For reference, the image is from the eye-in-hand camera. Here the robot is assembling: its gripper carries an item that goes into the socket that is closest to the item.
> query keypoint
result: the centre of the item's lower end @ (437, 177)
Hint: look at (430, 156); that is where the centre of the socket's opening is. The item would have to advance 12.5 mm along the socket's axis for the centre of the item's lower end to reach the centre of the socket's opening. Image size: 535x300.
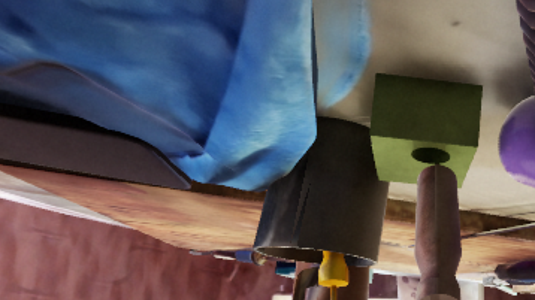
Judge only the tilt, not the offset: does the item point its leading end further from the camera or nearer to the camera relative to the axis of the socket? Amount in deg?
35° further

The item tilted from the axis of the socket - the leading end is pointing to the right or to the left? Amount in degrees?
3° left

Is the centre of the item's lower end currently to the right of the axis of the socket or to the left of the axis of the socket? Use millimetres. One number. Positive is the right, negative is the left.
4.4

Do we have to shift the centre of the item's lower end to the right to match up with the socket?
no
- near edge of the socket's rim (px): (431, 147)
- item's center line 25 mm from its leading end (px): (437, 207)
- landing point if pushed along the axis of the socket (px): (439, 155)
